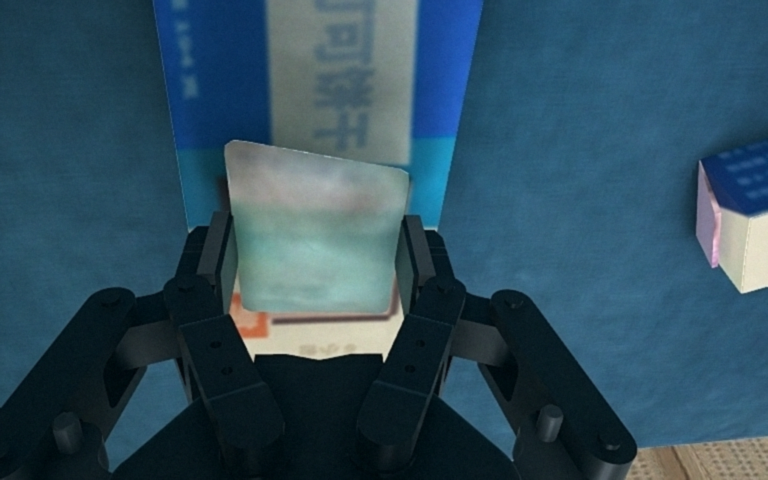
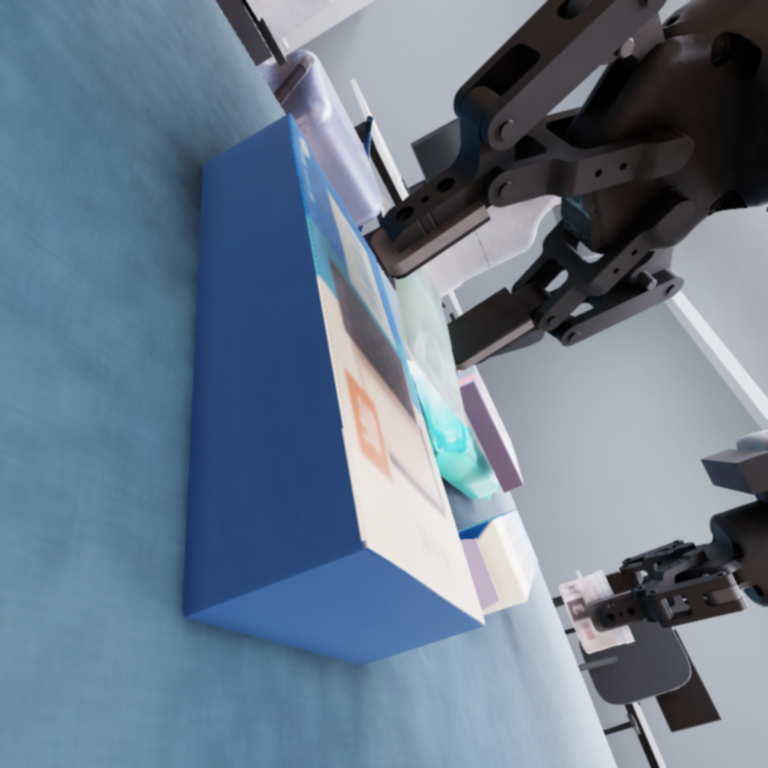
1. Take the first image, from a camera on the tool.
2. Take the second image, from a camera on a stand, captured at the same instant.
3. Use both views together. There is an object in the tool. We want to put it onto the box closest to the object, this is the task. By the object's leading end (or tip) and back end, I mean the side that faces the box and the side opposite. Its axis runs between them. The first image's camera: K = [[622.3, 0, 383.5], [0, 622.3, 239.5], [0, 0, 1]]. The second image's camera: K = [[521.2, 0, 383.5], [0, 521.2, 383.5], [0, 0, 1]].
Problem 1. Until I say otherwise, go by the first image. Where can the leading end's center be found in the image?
(318, 238)
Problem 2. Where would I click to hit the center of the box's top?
(318, 198)
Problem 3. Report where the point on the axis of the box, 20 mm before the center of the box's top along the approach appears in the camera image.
(320, 235)
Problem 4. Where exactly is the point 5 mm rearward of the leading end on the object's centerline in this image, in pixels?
(318, 249)
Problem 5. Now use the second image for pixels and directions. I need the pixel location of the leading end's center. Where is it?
(421, 309)
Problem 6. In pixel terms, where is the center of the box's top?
(375, 331)
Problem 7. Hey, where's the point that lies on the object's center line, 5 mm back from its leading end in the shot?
(432, 304)
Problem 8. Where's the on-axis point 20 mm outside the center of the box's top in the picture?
(419, 310)
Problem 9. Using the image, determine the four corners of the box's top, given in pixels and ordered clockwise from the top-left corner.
(289, 110), (376, 256), (488, 624), (369, 547)
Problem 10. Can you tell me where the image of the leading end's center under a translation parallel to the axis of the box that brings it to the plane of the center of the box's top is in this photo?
(374, 331)
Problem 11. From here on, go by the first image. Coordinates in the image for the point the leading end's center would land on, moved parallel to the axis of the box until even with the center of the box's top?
(316, 200)
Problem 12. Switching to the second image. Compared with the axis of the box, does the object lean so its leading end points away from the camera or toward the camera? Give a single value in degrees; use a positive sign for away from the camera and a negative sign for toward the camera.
7
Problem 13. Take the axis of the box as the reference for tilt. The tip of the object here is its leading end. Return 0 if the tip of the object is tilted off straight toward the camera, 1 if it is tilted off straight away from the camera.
1
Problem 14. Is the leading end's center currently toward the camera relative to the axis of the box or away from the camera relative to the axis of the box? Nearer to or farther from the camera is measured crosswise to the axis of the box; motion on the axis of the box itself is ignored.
Toward
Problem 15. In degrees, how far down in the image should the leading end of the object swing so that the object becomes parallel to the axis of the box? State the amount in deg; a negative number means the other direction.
2
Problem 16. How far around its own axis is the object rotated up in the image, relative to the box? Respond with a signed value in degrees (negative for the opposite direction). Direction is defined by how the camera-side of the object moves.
0
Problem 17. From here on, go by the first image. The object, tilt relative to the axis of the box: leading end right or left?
Right
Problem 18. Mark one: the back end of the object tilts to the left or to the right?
left
